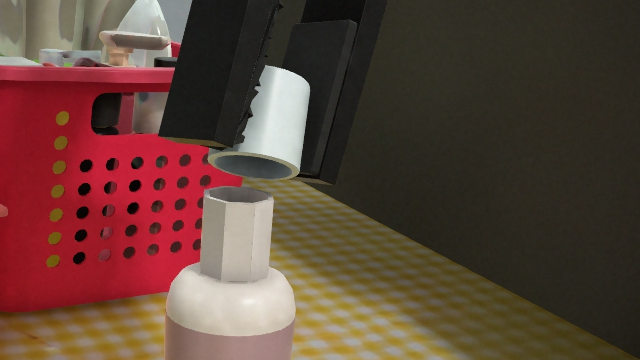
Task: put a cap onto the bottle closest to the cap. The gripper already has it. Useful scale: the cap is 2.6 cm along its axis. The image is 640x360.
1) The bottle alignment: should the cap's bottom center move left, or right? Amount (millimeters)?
3.5 mm left
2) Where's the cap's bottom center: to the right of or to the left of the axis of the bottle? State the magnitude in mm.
3.5 mm right
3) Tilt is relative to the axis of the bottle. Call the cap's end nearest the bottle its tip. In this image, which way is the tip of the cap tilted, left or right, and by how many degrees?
Left, 4 degrees
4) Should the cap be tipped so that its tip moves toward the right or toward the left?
Its tip should move toward the right.
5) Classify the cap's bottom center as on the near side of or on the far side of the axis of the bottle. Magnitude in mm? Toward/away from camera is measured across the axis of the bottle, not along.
1.1 mm to the near side
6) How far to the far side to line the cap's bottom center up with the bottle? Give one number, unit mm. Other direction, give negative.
1.1
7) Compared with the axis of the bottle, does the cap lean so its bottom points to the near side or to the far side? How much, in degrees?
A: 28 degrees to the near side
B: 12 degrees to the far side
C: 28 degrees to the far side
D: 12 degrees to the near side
A
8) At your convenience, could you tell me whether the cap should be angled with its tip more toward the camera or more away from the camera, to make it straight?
Away
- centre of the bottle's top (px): [238, 194]
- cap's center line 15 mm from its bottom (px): [260, 116]
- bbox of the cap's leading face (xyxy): [207, 152, 298, 180]
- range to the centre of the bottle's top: 27.4 cm
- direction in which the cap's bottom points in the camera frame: [-0.12, 0.96, -0.26]
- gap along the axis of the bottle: 8.4 mm
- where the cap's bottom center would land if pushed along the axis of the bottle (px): [251, 196]
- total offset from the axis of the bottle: 3.7 mm
